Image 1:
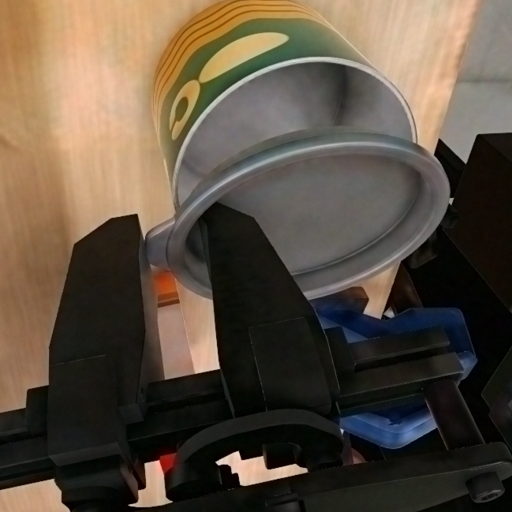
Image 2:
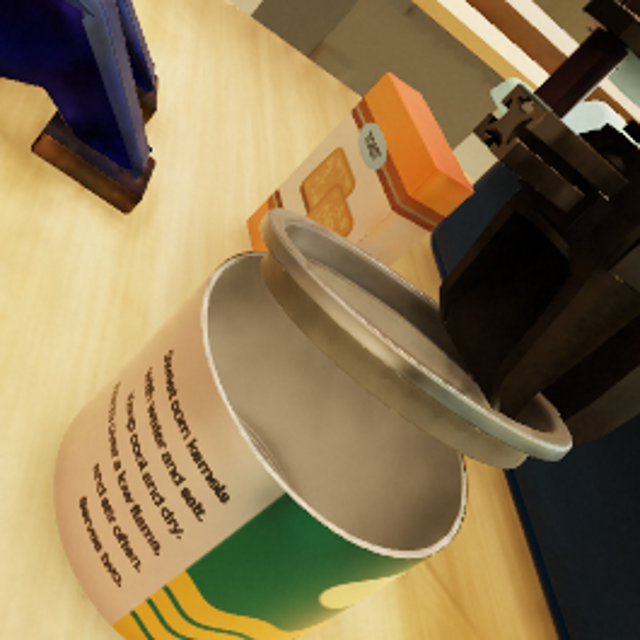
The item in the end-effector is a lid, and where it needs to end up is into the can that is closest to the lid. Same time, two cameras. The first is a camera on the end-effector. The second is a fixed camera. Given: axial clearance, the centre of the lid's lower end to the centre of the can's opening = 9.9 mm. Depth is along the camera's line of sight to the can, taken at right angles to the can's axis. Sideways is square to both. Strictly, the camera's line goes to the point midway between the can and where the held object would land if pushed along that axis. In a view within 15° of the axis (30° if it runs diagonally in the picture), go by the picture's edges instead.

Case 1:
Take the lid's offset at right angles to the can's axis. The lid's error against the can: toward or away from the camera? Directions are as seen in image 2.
Away
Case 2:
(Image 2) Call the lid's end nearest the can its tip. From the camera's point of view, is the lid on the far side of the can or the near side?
The far side
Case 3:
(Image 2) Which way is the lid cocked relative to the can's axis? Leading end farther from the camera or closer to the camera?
closer
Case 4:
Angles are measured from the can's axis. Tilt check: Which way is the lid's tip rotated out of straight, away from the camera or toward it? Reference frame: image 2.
The tip is rotated 14° toward the camera.
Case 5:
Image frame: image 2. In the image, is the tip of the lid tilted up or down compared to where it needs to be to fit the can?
down
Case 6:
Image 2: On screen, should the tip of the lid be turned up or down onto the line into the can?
up
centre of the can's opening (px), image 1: (298, 180)
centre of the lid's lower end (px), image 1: (299, 210)
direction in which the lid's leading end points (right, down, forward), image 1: [-0.19, -0.83, 0.52]
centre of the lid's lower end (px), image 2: (388, 353)
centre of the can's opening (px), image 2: (343, 386)
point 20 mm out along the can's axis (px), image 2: (419, 323)
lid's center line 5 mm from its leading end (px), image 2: (404, 332)
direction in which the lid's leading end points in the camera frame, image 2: [-0.58, 0.80, 0.16]
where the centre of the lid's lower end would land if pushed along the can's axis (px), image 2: (352, 383)
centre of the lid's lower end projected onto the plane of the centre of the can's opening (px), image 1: (288, 187)
